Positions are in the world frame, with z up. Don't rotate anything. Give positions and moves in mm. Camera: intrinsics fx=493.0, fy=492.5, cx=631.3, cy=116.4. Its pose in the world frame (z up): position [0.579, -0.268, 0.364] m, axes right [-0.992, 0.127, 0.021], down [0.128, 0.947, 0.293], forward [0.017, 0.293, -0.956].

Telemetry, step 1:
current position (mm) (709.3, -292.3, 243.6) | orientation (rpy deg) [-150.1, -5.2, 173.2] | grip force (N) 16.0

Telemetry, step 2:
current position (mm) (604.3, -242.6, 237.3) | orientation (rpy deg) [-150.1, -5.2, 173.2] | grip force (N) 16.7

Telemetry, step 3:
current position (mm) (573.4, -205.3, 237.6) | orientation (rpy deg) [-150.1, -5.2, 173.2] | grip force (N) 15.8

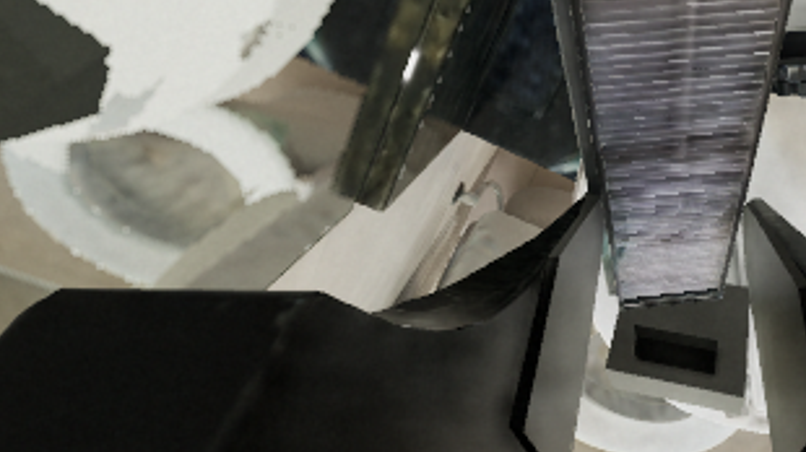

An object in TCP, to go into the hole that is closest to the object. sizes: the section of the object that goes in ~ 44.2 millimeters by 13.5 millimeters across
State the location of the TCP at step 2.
(604.3, -242.6, 237.3)
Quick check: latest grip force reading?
15.8 N
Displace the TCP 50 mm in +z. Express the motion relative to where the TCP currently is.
(0.0, 0.0, 50.0)
